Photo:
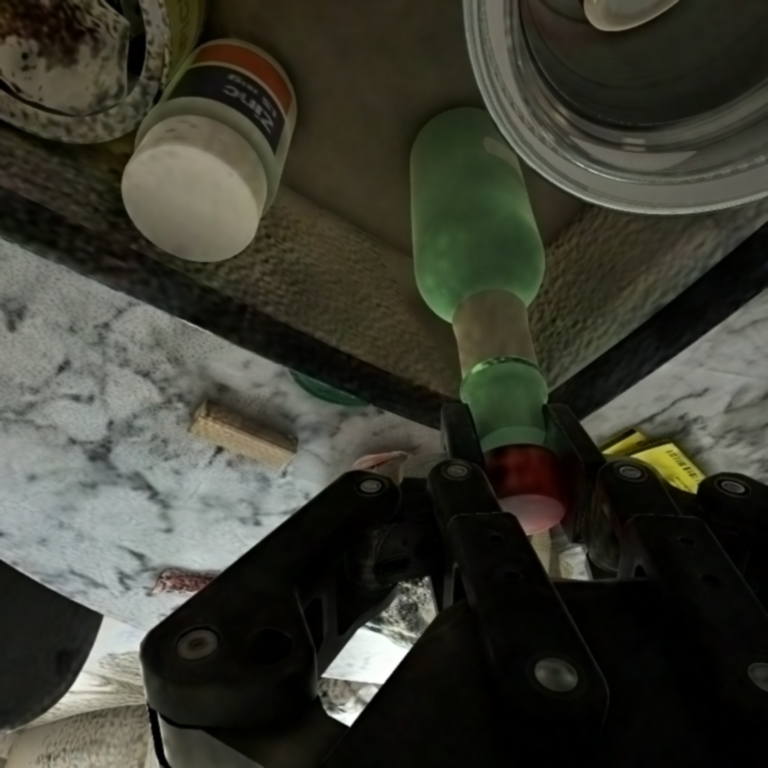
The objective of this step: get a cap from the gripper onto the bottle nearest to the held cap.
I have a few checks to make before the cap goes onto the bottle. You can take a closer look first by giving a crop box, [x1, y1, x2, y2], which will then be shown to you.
[410, 350, 630, 570]
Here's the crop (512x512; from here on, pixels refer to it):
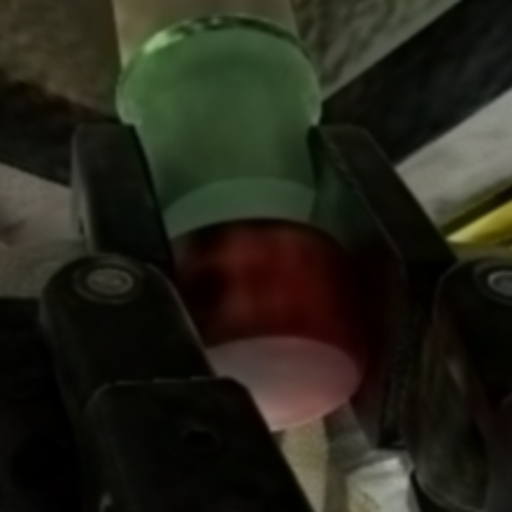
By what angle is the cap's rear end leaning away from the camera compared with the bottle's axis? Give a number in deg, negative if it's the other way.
3
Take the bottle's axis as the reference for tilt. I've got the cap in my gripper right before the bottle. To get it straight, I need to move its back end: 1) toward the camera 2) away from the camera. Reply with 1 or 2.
1
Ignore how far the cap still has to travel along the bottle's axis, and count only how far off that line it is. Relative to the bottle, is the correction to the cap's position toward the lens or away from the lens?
Away from the lens
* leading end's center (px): (237, 277)
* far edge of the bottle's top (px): (251, 284)
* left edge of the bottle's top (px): (152, 246)
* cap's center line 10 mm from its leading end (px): (252, 357)
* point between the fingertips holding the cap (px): (209, 192)
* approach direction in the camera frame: [0.01, -0.72, 0.69]
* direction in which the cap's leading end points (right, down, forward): [-0.01, -0.76, 0.65]
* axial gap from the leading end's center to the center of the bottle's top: 12.4 mm
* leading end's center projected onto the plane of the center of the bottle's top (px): (222, 190)
